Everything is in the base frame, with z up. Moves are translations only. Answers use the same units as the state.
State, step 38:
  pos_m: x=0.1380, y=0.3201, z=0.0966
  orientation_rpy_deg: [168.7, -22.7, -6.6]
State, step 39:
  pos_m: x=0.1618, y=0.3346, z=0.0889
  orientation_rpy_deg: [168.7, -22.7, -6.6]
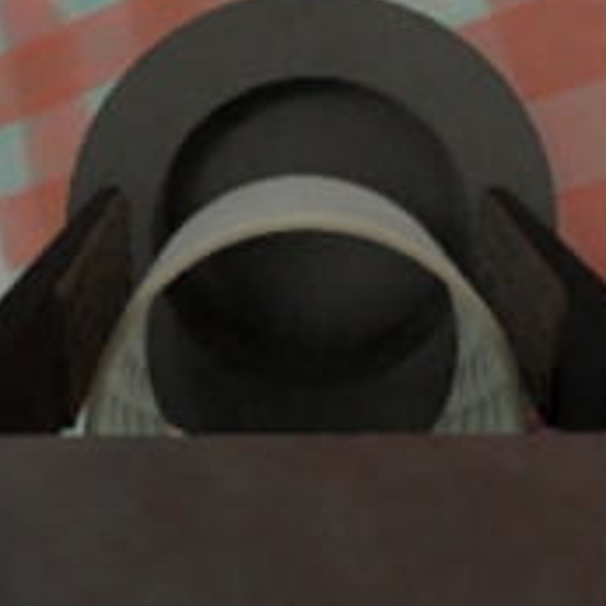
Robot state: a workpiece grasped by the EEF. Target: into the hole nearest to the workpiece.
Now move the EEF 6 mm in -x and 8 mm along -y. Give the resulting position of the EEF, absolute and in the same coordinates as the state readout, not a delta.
x=0.1558, y=0.3266, z=0.0889
